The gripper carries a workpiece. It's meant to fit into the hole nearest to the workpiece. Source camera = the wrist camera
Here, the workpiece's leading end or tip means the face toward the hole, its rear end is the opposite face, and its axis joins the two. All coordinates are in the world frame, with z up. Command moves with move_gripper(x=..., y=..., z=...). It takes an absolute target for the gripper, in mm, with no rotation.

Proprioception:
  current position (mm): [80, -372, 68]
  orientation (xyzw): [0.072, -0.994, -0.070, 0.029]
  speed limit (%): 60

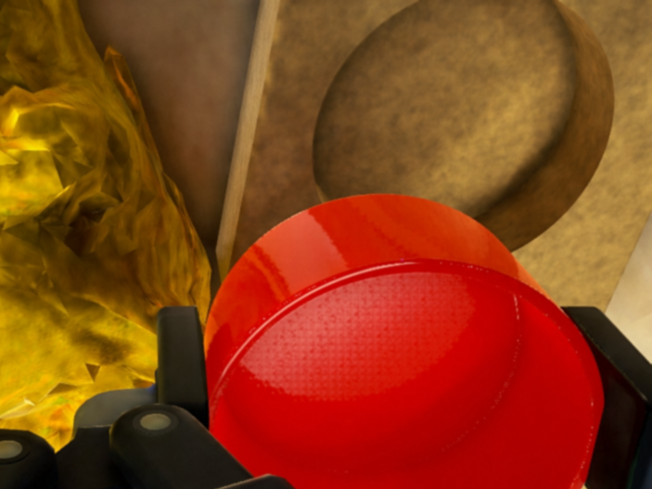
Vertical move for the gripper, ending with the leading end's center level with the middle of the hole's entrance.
move_gripper(x=80, y=-372, z=29)
